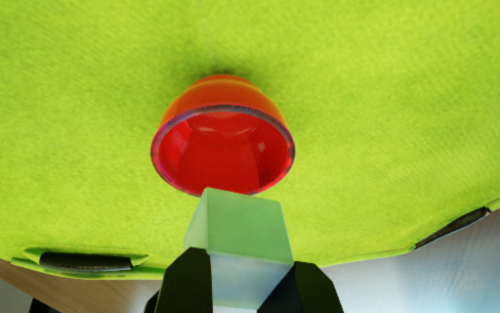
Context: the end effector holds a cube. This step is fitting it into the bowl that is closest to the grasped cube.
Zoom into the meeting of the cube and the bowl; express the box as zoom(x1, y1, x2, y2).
zoom(130, 33, 410, 313)
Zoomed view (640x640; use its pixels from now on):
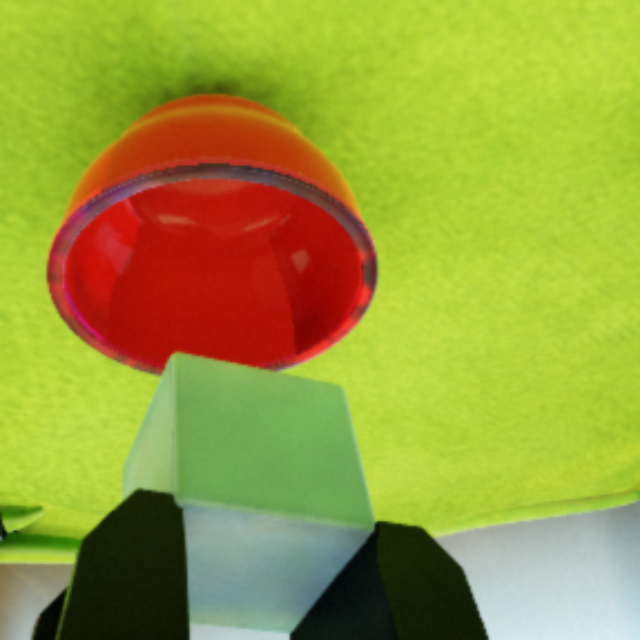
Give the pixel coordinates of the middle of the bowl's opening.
[214, 289]
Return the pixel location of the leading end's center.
[231, 424]
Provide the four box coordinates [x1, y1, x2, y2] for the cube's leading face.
[121, 347, 345, 489]
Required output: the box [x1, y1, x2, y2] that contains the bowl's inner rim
[65, 179, 361, 374]
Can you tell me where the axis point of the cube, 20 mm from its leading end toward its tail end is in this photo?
[243, 550]
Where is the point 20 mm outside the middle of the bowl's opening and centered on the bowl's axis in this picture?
[216, 407]
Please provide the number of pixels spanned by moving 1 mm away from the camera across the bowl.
4.5
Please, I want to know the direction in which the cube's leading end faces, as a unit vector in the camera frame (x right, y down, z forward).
[-0.11, -0.64, 0.76]
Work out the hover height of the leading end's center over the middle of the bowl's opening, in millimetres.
18.2 mm
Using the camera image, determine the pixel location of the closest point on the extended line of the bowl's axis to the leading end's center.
[215, 395]
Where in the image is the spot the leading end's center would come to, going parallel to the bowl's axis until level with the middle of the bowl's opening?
[228, 319]
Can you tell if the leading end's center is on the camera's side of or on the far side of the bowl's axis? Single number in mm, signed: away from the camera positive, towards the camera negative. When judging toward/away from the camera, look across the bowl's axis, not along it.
7.0
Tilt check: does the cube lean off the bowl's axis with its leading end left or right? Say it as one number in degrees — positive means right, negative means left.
-3
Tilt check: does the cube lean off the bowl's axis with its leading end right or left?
Left
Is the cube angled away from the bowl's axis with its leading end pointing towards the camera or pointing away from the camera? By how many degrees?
Away, 10°
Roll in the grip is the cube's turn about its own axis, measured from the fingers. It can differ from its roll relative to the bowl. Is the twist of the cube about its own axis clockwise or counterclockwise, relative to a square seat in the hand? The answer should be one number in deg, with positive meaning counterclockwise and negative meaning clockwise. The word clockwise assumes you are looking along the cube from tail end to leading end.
1
